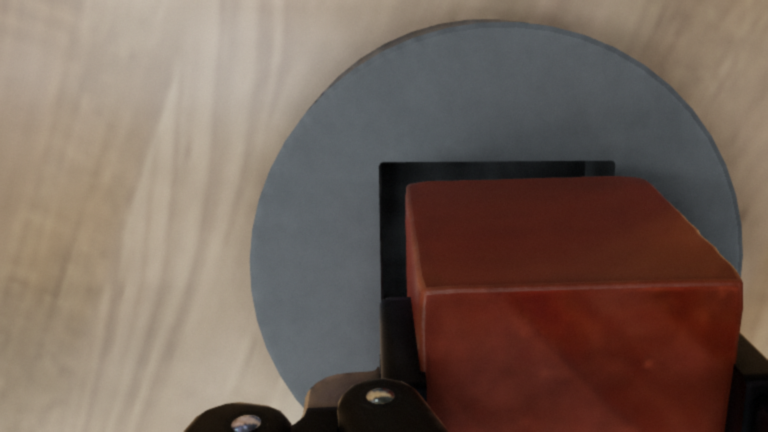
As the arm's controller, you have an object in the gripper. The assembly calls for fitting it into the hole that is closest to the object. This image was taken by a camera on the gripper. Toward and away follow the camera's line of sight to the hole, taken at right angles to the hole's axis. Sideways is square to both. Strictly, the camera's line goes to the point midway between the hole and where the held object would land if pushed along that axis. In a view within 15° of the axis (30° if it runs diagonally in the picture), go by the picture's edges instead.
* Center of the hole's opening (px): (495,274)
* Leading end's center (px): (520,285)
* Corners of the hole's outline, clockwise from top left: (378,162), (616,159), (604,379), (382,381)
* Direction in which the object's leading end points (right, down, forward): [-0.01, -0.36, 0.93]
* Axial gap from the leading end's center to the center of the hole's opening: 4.3 mm
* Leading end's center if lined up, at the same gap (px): (497,280)
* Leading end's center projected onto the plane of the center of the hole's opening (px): (517,279)
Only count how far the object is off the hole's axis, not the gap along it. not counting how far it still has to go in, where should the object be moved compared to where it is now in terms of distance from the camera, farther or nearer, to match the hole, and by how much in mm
nearer, 3.0 mm
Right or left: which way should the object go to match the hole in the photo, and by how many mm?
Left, 4.2 mm
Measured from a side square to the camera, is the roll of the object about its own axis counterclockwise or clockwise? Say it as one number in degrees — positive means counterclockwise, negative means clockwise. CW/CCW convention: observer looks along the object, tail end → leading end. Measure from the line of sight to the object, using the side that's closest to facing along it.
-20
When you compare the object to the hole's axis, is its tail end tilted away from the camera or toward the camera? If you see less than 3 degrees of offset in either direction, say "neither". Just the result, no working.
Away
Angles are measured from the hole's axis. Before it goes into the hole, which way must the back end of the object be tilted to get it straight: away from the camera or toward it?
The back end must be tilted 7° toward the camera.
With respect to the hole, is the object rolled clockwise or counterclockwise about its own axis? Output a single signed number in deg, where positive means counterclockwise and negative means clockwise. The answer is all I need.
1
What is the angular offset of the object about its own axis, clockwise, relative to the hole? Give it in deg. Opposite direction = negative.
-1
